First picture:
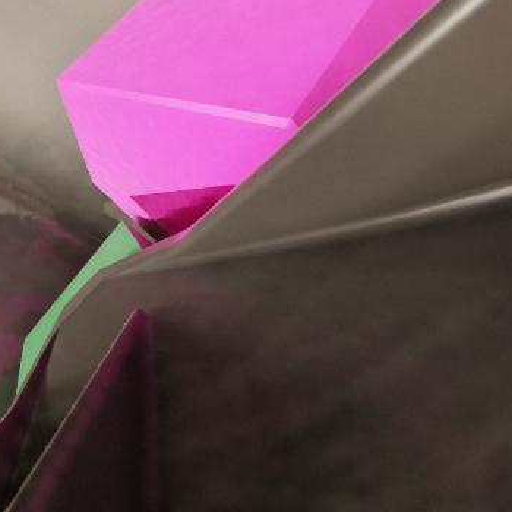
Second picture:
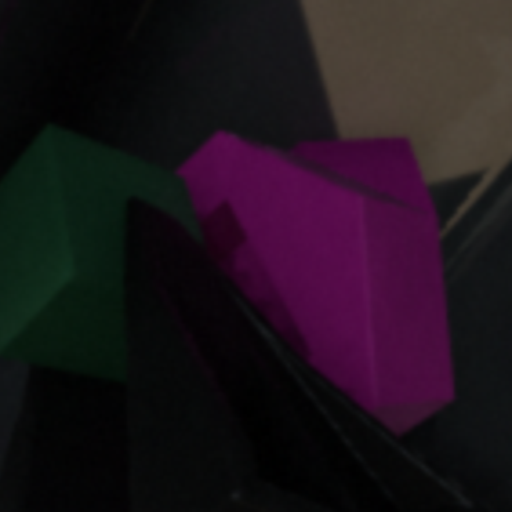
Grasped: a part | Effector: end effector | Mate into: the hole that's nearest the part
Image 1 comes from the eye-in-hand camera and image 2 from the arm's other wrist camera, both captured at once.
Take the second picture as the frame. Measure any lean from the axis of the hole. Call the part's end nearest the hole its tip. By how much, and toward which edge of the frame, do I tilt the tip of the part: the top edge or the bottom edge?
10° toward the top edge
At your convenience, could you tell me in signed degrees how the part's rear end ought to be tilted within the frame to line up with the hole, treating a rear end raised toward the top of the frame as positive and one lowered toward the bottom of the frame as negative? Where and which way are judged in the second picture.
-10°
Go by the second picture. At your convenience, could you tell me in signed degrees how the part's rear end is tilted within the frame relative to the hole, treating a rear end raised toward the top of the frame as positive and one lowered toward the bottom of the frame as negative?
+10°
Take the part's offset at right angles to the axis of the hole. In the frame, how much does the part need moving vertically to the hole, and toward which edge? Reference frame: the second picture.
5.4 mm, toward the bottom edge
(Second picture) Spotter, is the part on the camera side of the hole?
No
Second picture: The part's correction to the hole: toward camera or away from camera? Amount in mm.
Toward camera, 10.5 mm.
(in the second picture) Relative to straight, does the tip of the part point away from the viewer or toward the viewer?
toward
